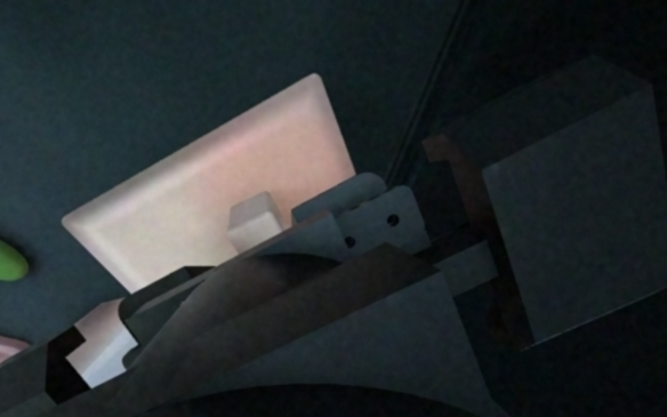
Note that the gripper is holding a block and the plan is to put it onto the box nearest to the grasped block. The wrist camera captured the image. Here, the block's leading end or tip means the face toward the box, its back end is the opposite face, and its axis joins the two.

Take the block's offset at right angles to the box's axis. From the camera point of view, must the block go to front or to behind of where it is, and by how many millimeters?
To behind, 12 mm
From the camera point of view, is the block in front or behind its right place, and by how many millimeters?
In front, 12 mm
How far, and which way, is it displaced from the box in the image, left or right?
14 mm right
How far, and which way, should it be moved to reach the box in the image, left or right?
14 mm left
